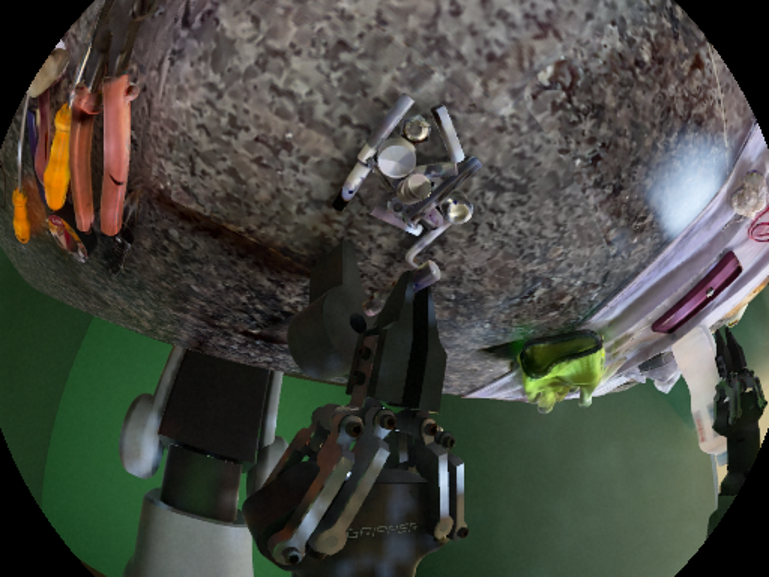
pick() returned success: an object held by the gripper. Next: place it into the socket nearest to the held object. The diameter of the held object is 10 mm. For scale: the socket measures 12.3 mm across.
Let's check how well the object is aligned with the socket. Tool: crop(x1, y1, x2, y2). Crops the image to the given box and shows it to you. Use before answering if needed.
crop(270, 230, 430, 390)
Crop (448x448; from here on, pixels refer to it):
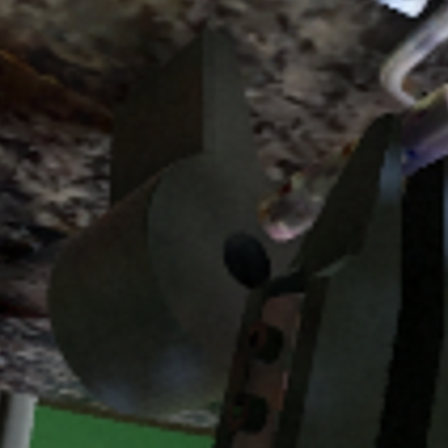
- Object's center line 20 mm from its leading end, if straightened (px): [348, 173]
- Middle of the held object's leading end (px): [272, 217]
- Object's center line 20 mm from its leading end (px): [350, 173]
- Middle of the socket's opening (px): [247, 260]
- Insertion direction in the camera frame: [-0.70, 0.43, 0.57]

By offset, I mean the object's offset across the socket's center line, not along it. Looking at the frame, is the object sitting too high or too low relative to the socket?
Too high

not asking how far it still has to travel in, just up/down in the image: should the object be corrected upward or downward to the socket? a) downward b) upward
a
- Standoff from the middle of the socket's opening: 8 mm
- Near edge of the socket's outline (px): [228, 271]
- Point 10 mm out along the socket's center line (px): [282, 241]
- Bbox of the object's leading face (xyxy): [253, 194, 291, 241]

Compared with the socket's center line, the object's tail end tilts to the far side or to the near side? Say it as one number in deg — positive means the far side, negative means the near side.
1
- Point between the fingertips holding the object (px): [416, 121]

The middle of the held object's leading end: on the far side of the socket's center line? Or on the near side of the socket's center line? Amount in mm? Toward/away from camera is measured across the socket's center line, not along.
3 mm to the far side
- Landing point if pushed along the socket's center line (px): [245, 233]
